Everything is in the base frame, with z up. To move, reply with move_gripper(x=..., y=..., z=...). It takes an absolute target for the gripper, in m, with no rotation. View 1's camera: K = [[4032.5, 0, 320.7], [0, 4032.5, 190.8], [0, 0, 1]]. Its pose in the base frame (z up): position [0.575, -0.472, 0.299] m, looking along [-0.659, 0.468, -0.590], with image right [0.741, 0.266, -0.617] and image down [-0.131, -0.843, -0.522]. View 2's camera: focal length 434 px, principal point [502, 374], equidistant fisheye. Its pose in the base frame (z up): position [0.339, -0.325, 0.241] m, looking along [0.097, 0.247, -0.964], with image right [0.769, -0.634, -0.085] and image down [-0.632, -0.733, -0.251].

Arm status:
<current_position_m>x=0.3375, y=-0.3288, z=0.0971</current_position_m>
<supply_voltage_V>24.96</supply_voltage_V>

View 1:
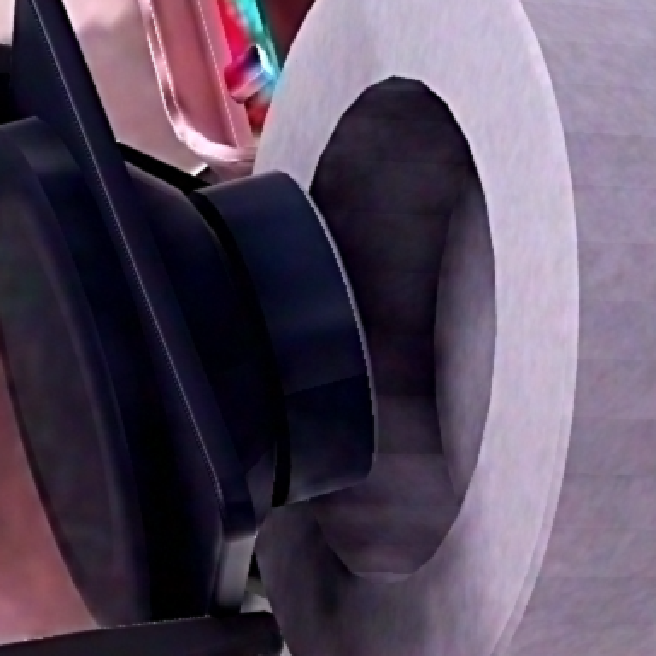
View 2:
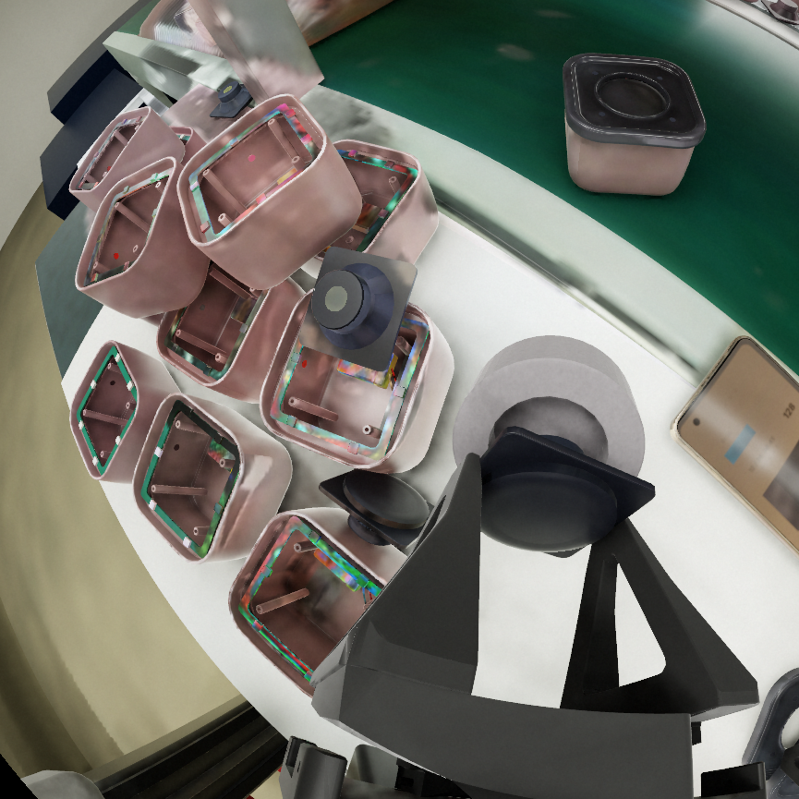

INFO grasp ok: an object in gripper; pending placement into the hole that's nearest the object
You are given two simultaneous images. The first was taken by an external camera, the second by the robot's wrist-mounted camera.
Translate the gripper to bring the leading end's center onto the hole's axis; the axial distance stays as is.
move_gripper(x=0.3377, y=-0.3290, z=0.0971)
